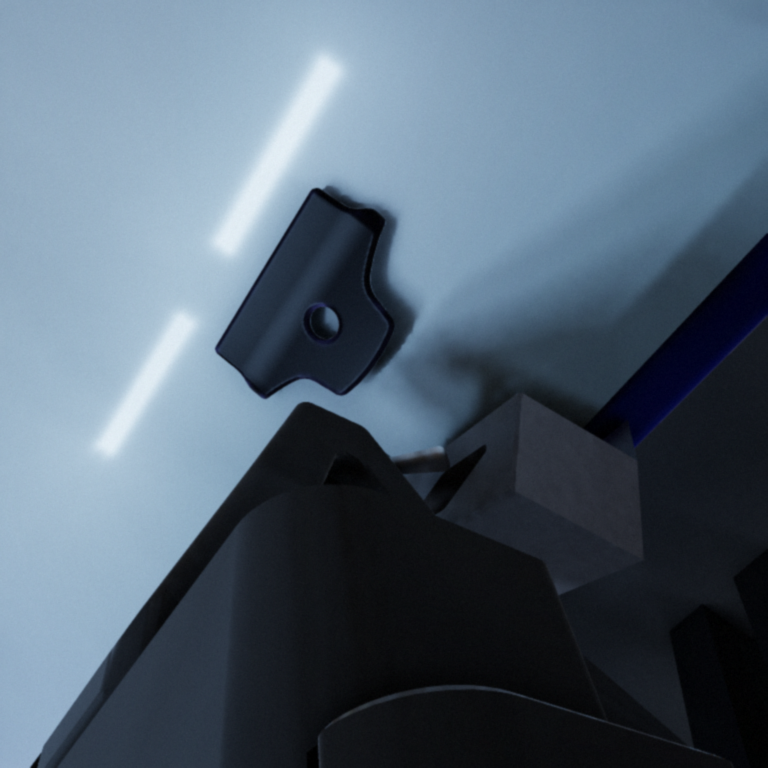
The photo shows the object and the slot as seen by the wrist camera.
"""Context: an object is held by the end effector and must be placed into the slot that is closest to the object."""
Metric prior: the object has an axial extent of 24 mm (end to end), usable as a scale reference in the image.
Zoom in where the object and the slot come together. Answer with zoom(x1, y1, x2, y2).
zoom(310, 400, 500, 590)
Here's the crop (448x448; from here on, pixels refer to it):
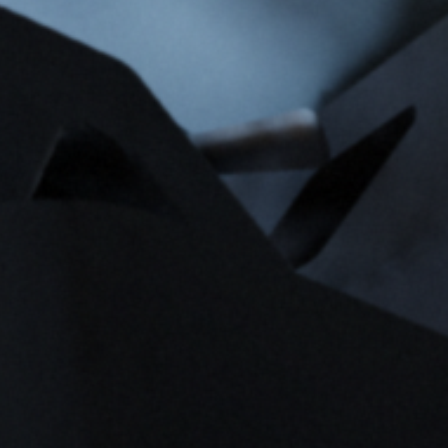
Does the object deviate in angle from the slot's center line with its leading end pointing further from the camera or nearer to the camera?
nearer
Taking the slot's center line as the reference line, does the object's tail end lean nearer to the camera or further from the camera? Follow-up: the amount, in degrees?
2 degrees further
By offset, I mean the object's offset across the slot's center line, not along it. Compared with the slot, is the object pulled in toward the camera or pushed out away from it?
Pushed out
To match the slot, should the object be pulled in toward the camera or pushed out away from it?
Pulled in
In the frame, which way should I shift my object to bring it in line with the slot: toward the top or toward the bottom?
top
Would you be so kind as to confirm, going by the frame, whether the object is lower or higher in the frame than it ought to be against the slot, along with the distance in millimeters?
Lower, 3 mm
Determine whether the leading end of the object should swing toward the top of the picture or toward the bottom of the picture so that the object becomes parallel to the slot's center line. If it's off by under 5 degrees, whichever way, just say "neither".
neither
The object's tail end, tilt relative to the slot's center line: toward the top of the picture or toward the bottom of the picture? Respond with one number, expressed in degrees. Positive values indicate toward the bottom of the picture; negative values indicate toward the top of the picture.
-2
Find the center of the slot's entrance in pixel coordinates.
(315, 213)
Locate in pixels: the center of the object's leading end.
(259, 229)
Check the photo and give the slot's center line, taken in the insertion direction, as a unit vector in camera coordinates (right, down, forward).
[0.84, 0.46, 0.29]
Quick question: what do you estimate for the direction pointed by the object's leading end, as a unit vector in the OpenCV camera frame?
[0.83, 0.49, 0.26]
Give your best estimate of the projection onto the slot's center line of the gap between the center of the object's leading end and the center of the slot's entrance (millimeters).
1
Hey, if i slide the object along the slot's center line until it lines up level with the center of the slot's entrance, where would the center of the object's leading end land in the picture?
(266, 233)
